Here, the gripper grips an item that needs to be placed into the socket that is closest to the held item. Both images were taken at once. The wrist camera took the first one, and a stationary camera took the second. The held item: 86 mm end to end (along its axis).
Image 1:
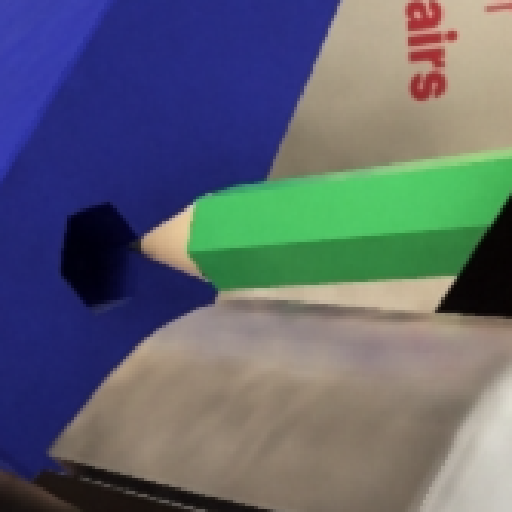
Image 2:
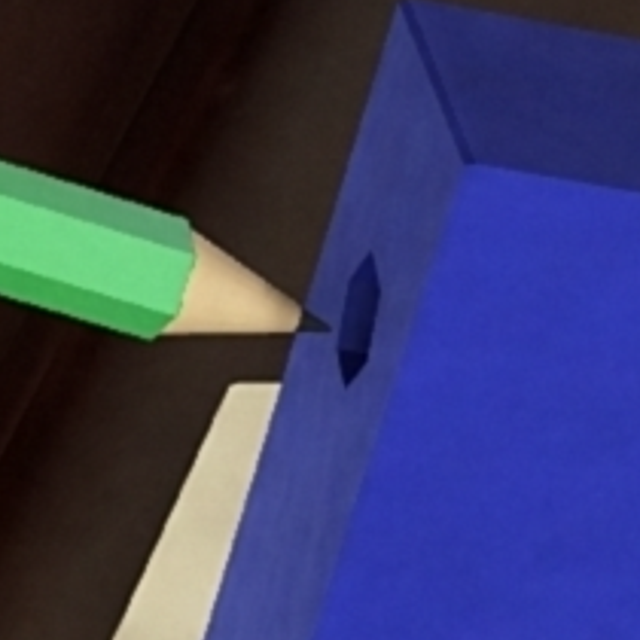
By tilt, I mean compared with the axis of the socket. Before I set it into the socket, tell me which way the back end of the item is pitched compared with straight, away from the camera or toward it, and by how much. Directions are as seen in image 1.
Toward the camera by 8°
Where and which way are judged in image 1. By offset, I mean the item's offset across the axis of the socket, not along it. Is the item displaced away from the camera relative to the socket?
Yes
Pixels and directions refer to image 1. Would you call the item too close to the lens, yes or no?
No
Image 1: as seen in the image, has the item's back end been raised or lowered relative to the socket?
it's been lowered.
